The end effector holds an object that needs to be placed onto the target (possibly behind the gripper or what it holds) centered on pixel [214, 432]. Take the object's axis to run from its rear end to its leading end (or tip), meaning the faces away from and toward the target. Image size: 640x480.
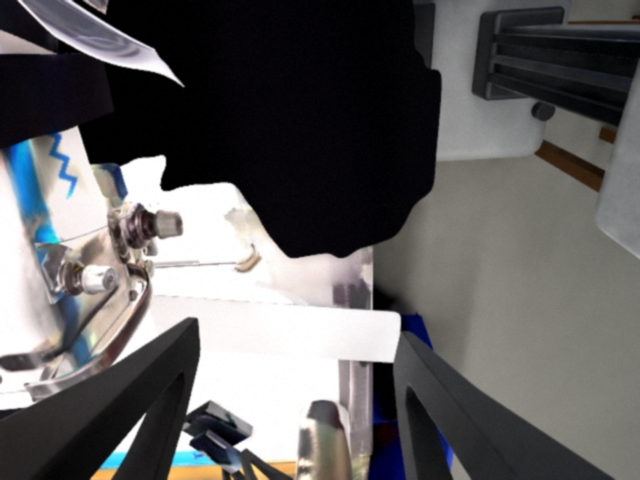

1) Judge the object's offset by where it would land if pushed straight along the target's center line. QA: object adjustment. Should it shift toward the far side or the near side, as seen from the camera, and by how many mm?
Near side, 7 mm

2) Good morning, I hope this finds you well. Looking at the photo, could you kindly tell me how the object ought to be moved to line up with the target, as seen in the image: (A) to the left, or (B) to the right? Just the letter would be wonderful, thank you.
A

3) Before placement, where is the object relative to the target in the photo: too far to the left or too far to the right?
It's too far to the right.

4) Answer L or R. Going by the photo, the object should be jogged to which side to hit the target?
L

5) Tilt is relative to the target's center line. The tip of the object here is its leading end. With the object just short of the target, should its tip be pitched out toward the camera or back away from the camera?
Out toward the camera

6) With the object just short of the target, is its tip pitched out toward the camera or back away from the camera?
Back away from the camera

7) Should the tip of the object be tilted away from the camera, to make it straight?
No

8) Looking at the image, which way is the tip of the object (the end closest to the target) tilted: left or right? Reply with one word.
right
